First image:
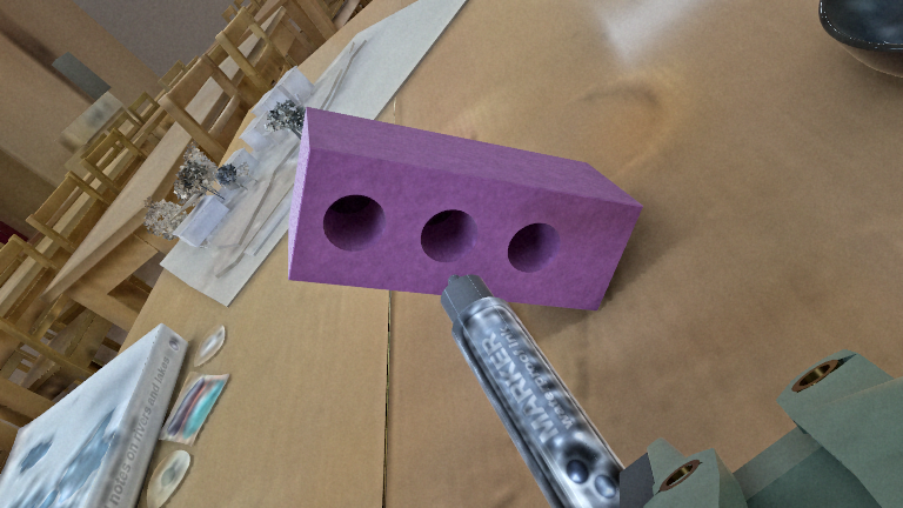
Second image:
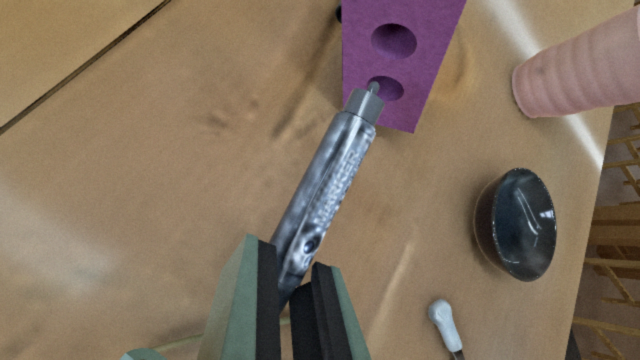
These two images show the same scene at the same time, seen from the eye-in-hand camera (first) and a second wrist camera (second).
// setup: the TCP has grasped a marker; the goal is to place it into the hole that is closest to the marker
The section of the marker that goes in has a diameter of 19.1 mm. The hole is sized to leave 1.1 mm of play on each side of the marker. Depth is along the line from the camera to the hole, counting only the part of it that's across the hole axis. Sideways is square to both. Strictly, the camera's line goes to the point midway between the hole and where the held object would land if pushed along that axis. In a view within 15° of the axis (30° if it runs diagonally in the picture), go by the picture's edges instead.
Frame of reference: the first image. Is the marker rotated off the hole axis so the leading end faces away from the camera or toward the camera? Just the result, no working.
toward
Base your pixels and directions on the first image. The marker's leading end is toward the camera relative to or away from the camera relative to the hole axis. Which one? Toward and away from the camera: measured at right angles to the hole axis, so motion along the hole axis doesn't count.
toward
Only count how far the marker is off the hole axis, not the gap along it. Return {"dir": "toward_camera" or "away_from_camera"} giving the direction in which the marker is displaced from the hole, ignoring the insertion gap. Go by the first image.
{"dir": "toward_camera"}
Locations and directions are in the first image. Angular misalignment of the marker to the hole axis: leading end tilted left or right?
left
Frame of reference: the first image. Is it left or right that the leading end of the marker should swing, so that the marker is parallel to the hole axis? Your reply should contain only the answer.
right
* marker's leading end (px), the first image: (451, 276)
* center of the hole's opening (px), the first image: (449, 236)
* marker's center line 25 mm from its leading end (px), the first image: (489, 334)
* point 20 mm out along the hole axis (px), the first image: (464, 264)
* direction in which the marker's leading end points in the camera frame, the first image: [-0.43, -0.64, 0.64]
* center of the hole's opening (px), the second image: (393, 42)
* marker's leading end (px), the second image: (376, 82)
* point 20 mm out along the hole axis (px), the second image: (381, 77)
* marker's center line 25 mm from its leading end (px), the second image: (349, 135)
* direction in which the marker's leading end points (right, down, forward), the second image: [0.45, -0.89, 0.03]
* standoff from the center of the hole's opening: 28.0 mm
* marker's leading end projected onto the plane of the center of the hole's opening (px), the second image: (393, 31)
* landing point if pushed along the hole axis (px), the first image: (433, 236)
